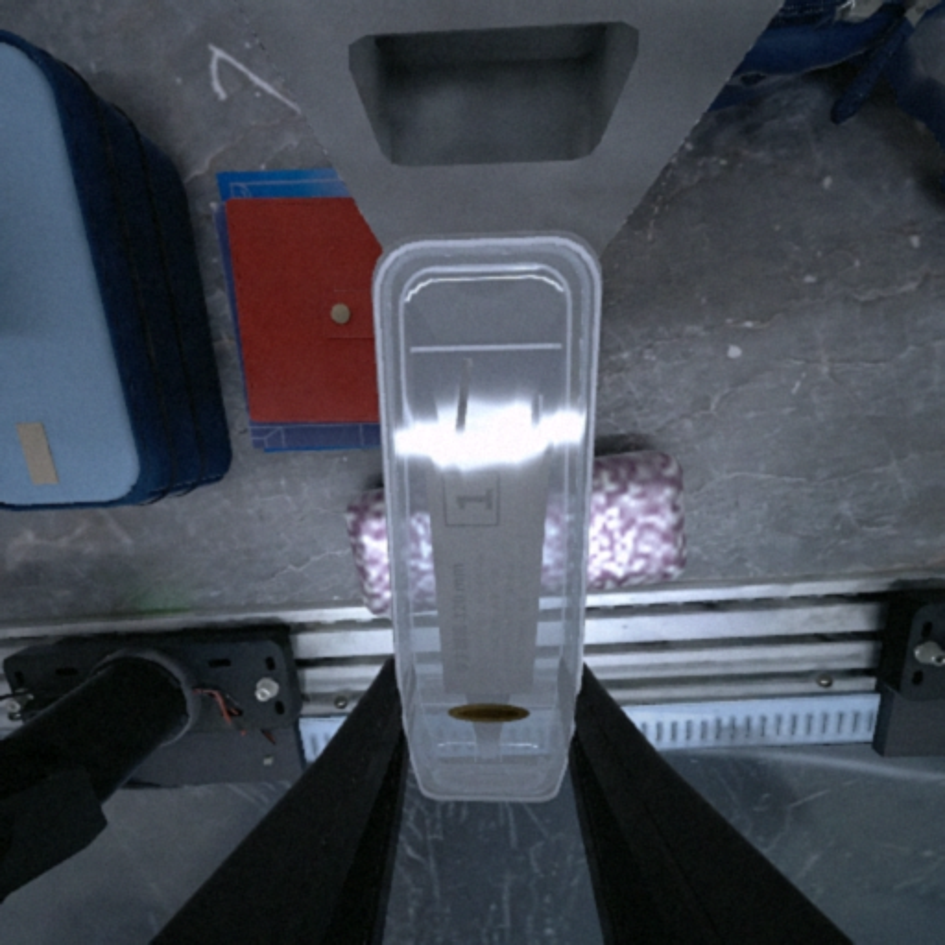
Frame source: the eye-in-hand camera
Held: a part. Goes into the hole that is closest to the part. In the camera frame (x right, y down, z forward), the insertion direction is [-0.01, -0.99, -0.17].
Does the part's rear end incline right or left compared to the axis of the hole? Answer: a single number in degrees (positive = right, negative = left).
0
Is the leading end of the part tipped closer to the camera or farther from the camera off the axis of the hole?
Closer
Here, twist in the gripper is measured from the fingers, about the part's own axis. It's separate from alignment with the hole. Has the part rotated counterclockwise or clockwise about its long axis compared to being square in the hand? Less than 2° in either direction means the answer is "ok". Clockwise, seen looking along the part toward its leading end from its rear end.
ok
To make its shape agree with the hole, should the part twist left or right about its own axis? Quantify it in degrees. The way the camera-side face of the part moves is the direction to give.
0°
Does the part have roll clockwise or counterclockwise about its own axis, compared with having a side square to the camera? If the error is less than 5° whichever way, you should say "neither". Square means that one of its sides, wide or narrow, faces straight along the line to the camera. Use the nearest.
neither
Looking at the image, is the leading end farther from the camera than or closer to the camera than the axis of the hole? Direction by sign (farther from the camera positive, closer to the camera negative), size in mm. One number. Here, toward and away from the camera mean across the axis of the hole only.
-0.2
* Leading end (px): (485, 244)
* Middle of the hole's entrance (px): (490, 110)
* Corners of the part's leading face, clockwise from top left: (378, 230), (595, 222), (564, 255), (405, 260)
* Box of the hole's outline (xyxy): [336, 19, 652, 167]
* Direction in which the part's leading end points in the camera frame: [-0.02, -0.92, -0.39]
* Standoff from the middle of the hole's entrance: 16.2 mm
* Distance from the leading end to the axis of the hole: 0.7 mm
